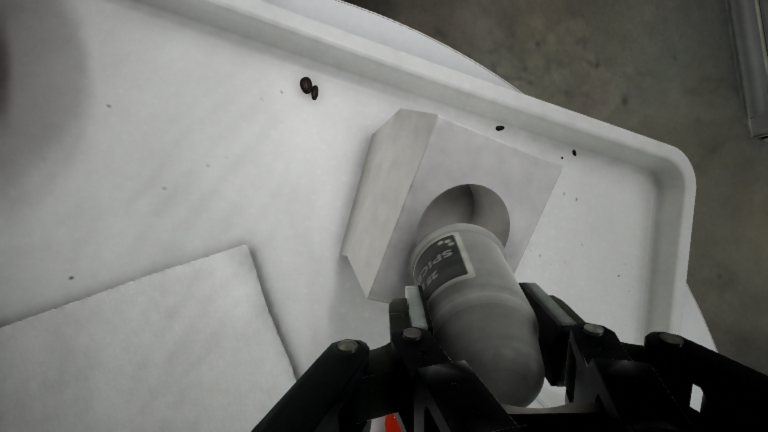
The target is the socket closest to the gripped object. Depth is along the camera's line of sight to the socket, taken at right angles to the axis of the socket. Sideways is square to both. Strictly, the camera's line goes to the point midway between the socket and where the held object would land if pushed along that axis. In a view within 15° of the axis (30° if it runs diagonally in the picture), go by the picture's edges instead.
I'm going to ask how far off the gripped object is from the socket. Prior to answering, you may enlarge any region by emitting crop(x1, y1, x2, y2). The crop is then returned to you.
crop(310, 50, 650, 390)
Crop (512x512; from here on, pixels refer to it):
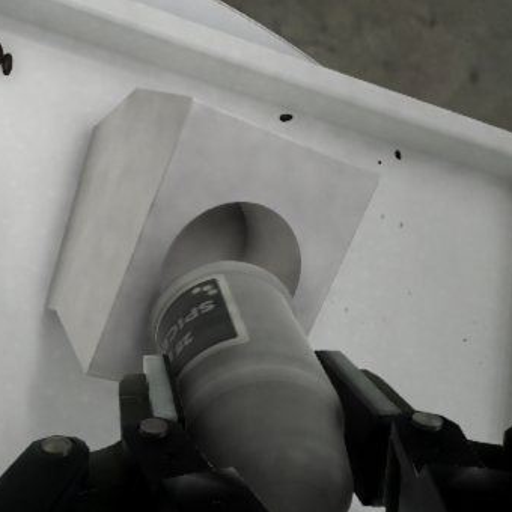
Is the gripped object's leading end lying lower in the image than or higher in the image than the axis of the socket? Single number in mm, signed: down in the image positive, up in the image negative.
13.3
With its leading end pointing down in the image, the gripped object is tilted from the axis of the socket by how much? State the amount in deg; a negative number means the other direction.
-14
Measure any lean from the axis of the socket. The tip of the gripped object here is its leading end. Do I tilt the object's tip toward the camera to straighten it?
Yes.
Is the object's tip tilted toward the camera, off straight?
No.
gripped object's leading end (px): (221, 324)
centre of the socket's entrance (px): (232, 277)
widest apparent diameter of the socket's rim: 155 px
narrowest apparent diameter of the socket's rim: 131 px
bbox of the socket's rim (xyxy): [159, 201, 300, 347]
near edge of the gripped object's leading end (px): (171, 280)
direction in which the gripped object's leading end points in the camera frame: [-0.02, -0.40, 0.91]
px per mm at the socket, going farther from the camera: 2.7
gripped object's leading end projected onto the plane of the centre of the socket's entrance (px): (210, 314)
